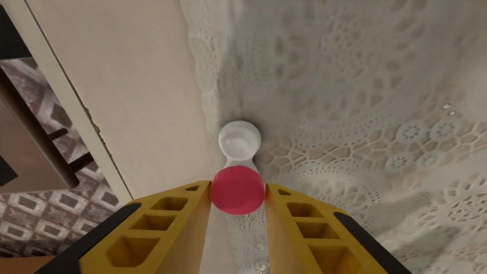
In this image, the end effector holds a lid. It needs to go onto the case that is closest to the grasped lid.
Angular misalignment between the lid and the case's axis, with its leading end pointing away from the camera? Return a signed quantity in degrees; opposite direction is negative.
0

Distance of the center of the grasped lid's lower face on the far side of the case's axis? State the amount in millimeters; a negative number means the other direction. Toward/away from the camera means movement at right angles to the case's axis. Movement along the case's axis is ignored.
8.1

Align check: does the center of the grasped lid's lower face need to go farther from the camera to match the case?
No
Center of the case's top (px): (239,145)
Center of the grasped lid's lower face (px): (238,186)
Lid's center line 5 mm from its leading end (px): (237,193)
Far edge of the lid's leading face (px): (236,204)
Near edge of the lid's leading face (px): (239,165)
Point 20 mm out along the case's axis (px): (238,163)
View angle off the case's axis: 31°
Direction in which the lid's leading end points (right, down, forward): [0.02, -0.47, 0.88]
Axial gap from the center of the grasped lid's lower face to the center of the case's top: 30.3 mm
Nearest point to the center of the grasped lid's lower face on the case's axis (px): (237,174)
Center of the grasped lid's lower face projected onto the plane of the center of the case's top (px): (239,155)
